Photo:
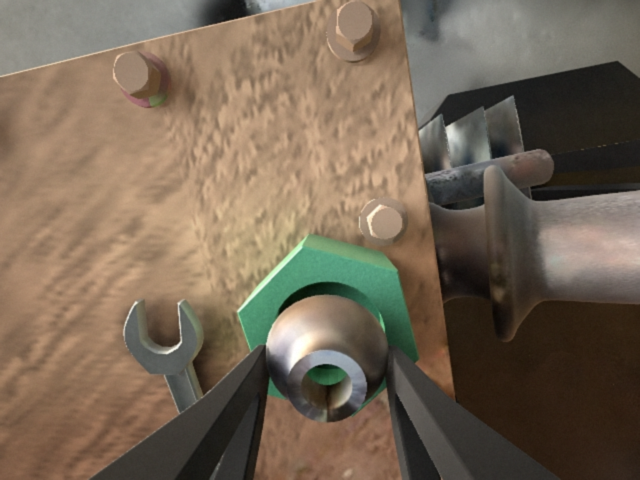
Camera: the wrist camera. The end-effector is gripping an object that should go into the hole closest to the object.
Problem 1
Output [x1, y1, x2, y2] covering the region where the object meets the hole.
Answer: [220, 210, 450, 440]
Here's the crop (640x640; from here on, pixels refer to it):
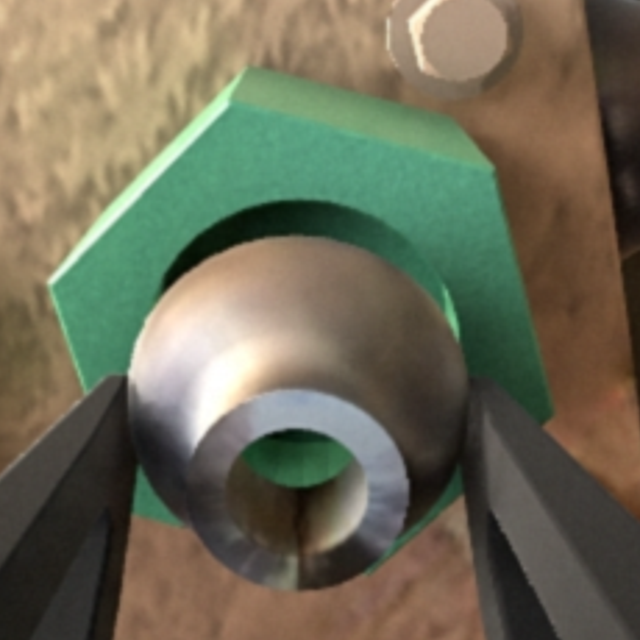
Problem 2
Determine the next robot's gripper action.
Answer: It's lined up and straight, so push it straight in.
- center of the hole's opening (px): (301, 350)
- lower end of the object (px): (297, 387)
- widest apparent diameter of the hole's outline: 315 px
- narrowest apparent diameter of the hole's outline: 291 px
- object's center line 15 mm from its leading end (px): (296, 460)
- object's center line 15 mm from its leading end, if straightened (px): (294, 458)
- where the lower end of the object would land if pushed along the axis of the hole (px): (299, 346)
